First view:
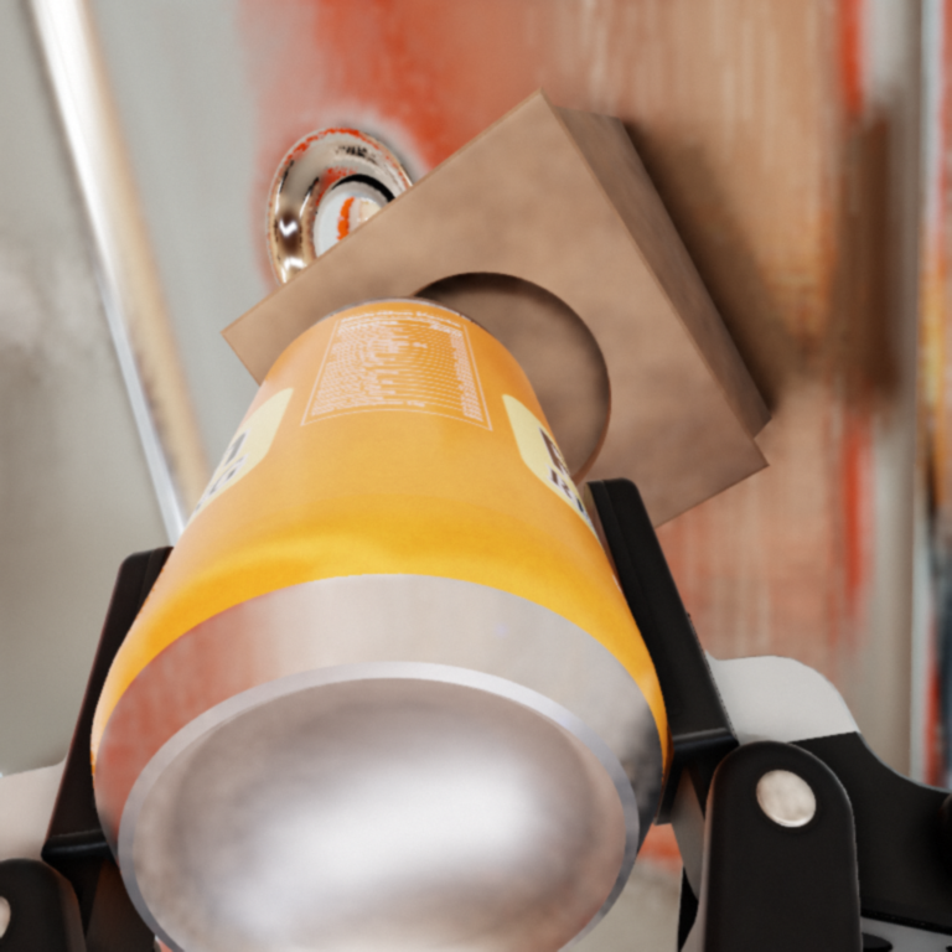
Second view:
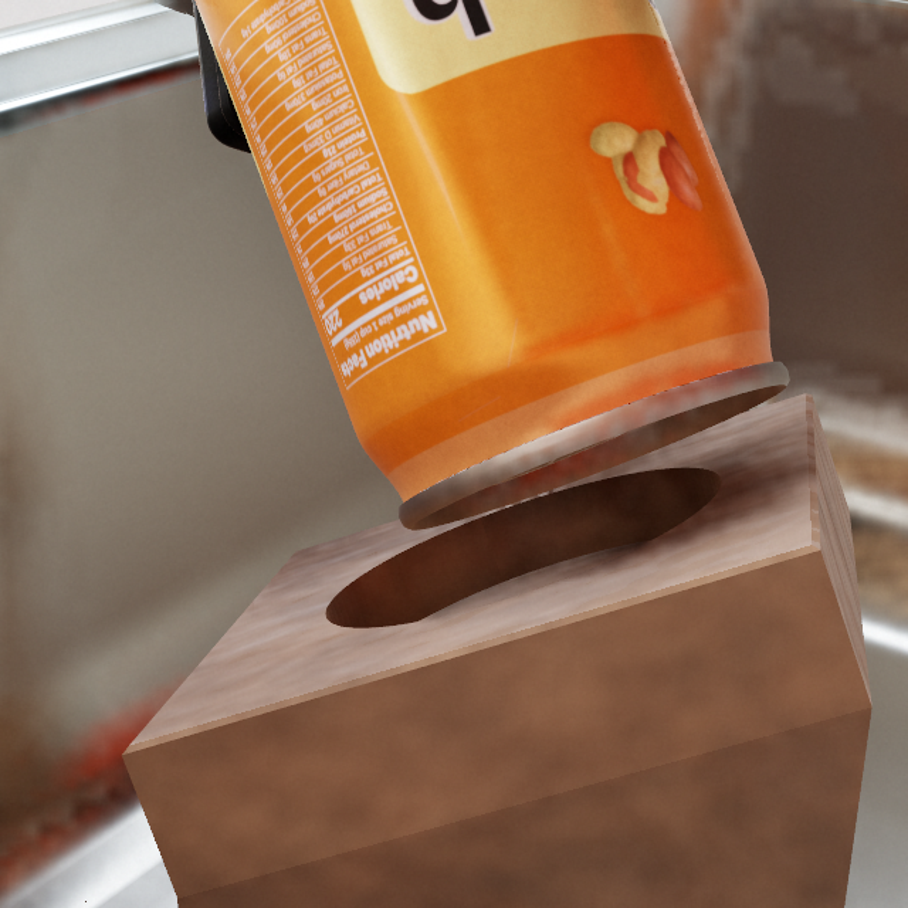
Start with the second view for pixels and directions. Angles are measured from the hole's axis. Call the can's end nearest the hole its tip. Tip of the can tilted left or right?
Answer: Right
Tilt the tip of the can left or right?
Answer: Left
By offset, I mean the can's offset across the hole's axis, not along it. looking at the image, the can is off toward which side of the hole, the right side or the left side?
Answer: the right side
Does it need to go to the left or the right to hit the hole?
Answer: left
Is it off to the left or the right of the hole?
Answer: right
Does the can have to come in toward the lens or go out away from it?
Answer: out
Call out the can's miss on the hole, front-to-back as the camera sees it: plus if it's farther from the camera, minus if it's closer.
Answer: -9.8 mm
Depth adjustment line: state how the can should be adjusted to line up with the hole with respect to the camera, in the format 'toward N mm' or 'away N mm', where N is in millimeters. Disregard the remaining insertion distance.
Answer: away 9.8 mm
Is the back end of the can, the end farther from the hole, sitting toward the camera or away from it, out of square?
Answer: Away from it
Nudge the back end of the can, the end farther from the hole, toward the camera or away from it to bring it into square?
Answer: Toward the camera
